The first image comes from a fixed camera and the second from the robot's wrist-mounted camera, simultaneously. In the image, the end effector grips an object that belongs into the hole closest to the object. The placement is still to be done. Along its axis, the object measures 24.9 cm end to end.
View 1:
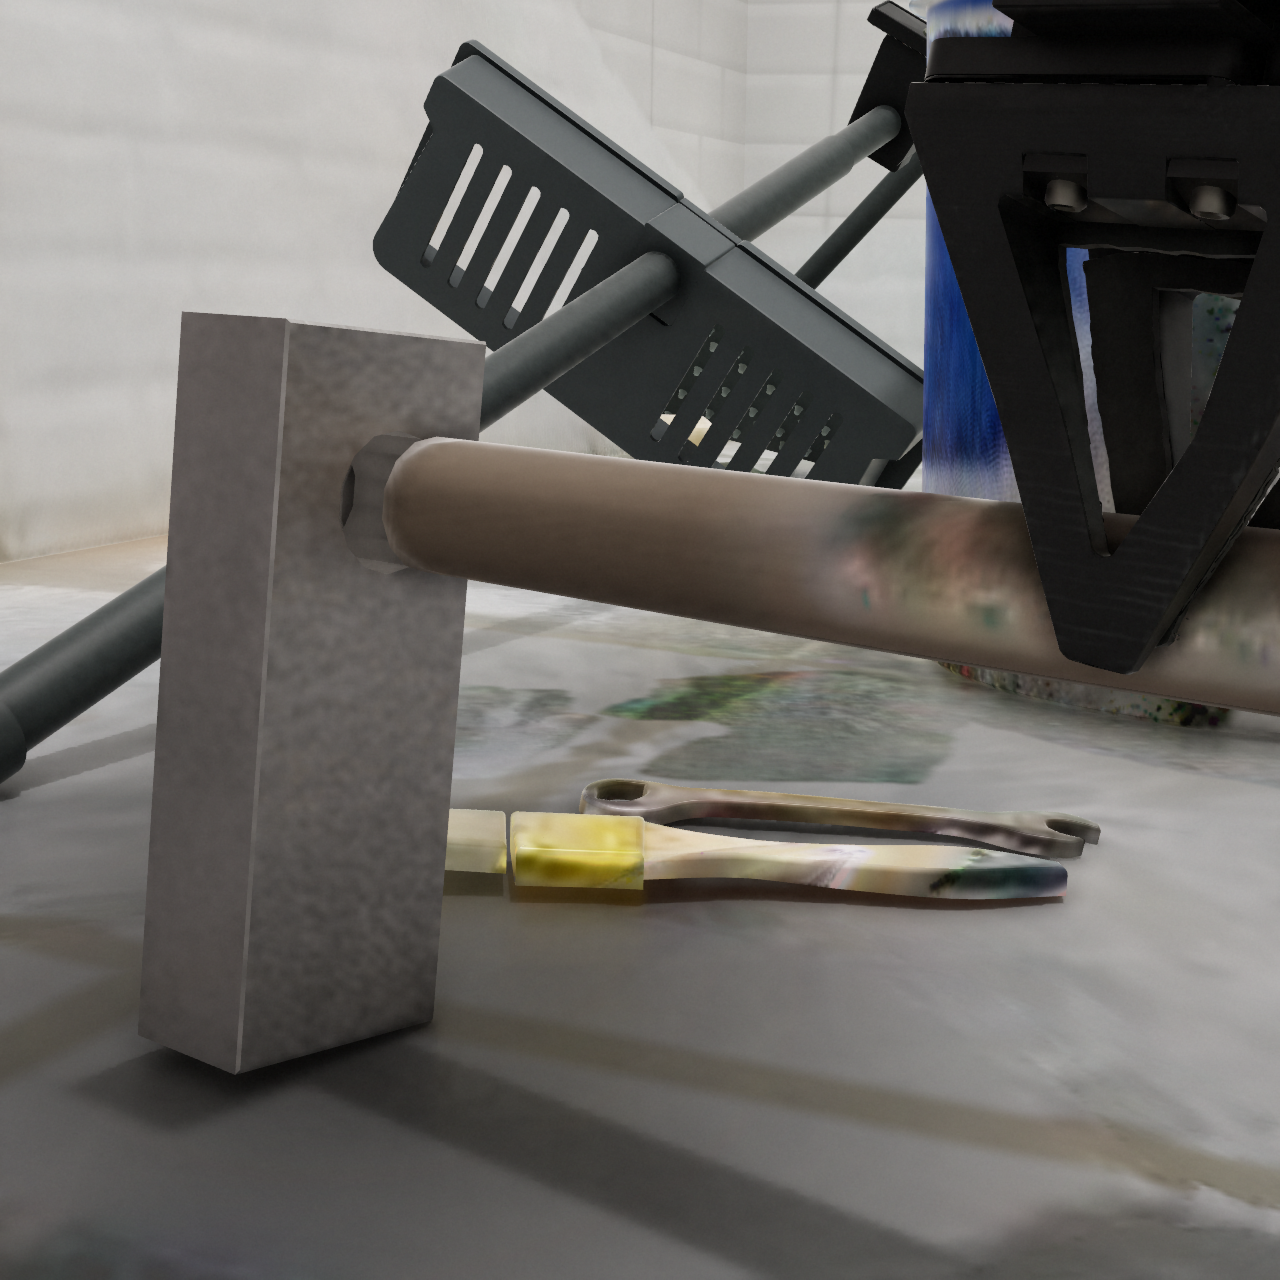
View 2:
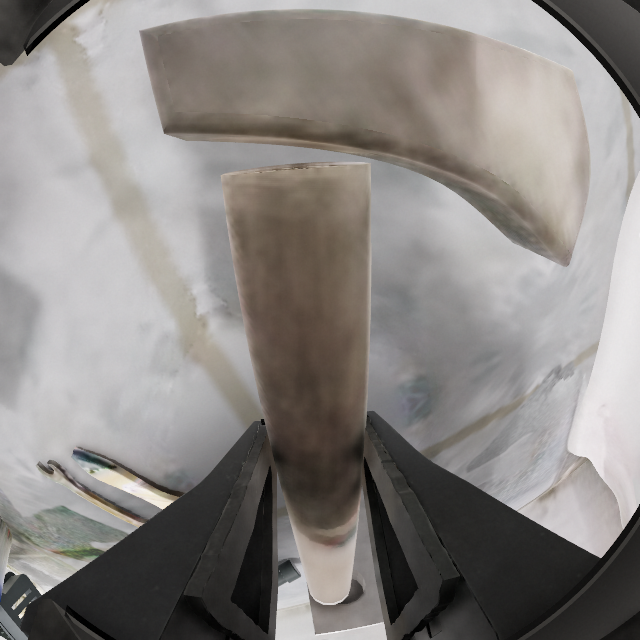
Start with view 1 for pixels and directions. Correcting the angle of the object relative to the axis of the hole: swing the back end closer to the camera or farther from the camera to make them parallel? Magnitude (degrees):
0°
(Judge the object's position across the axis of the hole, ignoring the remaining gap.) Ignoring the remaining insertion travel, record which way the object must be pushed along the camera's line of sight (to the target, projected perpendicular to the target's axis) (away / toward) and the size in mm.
Toward, 8.9 mm
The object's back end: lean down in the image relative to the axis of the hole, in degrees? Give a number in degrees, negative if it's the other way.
0
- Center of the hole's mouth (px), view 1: [393, 502]
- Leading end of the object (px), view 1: [429, 504]
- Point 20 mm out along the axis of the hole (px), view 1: [471, 513]
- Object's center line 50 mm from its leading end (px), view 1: [637, 533]
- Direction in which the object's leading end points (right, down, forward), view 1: [-0.79, -0.14, 0.59]
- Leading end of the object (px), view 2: [329, 587]
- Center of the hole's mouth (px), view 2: [343, 585]
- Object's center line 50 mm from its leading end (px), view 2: [325, 564]
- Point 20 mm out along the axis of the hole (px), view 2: [343, 577]
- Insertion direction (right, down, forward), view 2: [0.06, 0.87, 0.48]
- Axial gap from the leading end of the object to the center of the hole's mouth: 1.0 mm
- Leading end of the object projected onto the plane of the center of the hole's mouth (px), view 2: [329, 587]
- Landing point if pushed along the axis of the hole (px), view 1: [425, 503]
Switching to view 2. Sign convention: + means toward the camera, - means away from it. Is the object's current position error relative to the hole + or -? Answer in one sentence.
The error is +.
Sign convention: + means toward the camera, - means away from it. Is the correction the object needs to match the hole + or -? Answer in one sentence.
The correction is -.
